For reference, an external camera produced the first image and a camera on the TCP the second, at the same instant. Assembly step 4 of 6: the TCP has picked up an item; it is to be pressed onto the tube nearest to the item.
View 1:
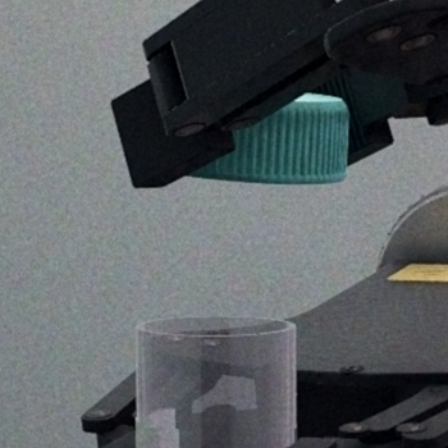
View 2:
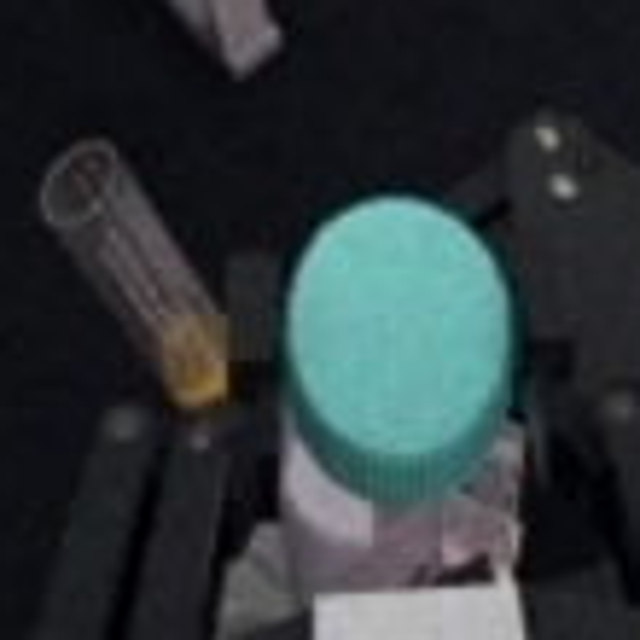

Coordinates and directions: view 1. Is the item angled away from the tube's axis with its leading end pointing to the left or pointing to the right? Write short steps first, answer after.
Leading end at (248, 172)
10 mm back along its center line: (252, 115)
If it were straight, that would be at (248, 115)
The difference has a component of 4.1 px to the right
At about 5.74 px/mm, that's 4.1 / 5.74 = 0.7 mm
Its back end leans asin(0.7 / 10) = 4° that way, so its leading end points to the left
Final answer: left

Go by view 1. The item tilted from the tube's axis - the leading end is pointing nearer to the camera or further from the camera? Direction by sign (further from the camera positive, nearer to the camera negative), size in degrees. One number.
4

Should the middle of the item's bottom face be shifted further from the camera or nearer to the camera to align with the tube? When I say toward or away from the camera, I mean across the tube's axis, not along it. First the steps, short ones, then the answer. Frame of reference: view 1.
View 1: leading end at (248, 172), tube at (215, 325)
View 2: leading end at (396, 358), tube at (357, 434)
Let g be the gap along the axis, d the offset away from view 1's camera, and s the offset to the right in view 1
s ≈ 5.8 mm
In view 1 it looks 26.7 mm out along the axis: 0.99 g + 0.12 d = 26.7
In view 2 it looks 6.2 mm across the axis (right is positive): 0.72 d + 0.7 s = 6.2
Solving: g = 26.6 mm, d = 3.0 mm
Final answer: nearer
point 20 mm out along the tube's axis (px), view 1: (215, 210)
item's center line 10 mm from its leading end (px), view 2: (397, 329)
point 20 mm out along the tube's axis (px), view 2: (355, 368)
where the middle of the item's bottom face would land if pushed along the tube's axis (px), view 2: (396, 448)
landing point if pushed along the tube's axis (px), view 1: (248, 322)
